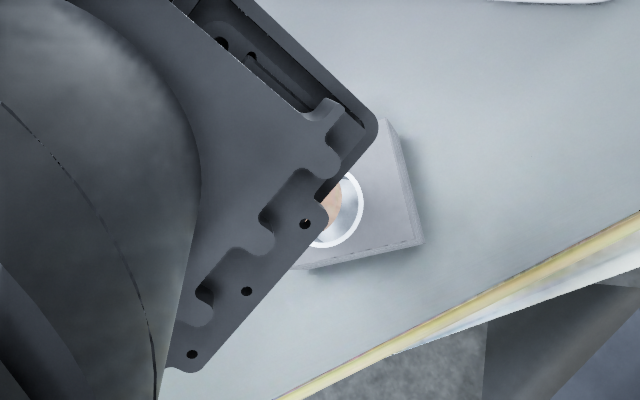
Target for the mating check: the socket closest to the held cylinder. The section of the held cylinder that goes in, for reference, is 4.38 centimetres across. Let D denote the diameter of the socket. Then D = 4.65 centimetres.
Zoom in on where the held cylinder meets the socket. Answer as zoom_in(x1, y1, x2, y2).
zoom_in(240, 120, 390, 270)
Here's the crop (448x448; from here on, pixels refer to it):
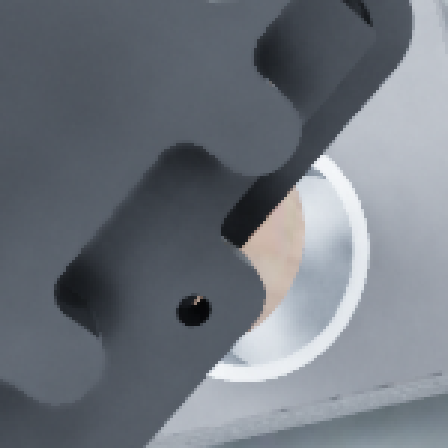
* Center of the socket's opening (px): [248, 256]
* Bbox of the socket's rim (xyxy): [150, 148, 353, 366]
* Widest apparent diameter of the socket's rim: 221 px
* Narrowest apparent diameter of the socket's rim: 199 px
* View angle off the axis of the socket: 25°
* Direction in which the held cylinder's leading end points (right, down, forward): [0.41, 0.19, 0.89]
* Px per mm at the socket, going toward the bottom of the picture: 4.8
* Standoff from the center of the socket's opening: 17.9 mm
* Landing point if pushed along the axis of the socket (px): [237, 252]

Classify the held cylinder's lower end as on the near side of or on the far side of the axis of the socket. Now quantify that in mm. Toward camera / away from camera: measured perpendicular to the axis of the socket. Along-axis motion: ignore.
2.6 mm to the far side

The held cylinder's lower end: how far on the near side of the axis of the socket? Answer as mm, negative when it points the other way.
-2.6

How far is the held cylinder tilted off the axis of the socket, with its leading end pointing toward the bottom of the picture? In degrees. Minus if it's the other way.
1
